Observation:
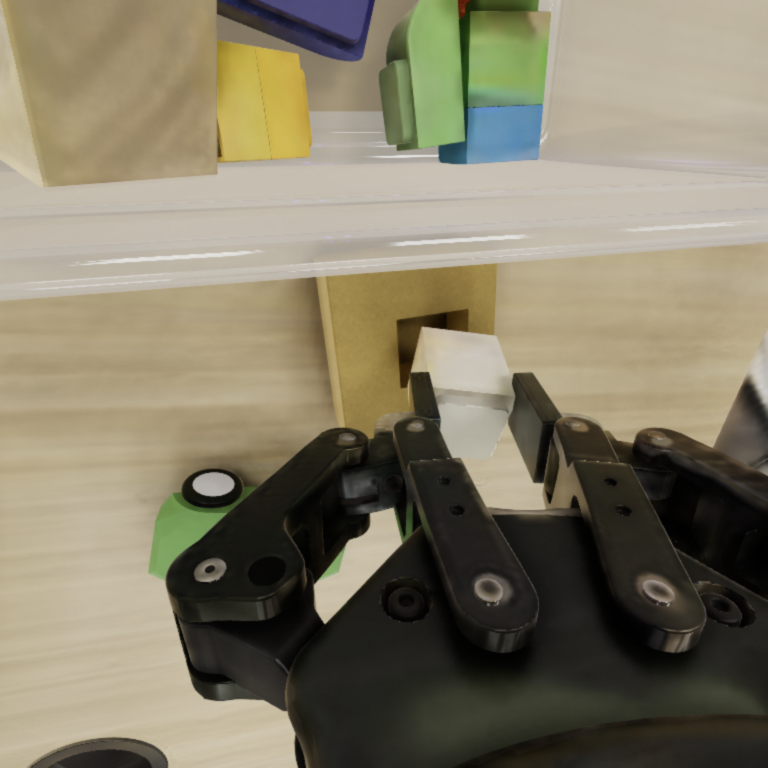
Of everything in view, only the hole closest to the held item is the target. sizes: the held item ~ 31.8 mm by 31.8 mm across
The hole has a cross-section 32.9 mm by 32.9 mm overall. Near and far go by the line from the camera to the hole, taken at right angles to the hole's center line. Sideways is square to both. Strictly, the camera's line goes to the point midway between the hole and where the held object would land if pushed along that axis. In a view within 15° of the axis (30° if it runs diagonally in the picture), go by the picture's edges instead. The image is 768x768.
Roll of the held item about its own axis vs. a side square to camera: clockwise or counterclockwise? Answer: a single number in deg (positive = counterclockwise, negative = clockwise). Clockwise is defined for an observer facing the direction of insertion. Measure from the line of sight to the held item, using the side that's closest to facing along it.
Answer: -23
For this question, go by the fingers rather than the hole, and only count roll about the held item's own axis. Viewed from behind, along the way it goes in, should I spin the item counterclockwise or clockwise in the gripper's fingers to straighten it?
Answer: counterclockwise
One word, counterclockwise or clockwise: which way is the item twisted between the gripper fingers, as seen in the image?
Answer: clockwise
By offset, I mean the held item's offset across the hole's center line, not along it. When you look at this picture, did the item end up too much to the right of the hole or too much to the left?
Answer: right
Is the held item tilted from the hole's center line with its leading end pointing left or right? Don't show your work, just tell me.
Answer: right
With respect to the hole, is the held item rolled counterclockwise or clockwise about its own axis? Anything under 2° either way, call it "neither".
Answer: clockwise
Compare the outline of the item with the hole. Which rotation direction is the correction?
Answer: Counterclockwise
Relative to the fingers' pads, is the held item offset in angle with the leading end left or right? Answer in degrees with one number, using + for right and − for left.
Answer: -1
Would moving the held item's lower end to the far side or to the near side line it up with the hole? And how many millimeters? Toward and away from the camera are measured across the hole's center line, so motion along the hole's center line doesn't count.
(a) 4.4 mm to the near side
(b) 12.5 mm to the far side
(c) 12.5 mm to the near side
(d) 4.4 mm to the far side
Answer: a
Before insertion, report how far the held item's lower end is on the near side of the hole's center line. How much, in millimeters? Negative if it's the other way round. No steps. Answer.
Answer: -4.4
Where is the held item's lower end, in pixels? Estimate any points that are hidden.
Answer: [450, 361]
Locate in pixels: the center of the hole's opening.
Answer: [433, 349]
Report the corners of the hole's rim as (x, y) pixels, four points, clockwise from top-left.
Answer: [396, 319], [468, 308], [467, 376], [400, 388]
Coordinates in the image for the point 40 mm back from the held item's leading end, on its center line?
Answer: [463, 427]
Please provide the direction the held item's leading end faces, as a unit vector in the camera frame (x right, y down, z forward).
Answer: [-0.01, -0.64, 0.77]
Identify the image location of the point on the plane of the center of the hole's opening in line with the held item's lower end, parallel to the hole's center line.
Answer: [442, 353]
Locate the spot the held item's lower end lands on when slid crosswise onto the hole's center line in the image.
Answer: [441, 357]
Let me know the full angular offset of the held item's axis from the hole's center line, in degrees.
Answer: 20°
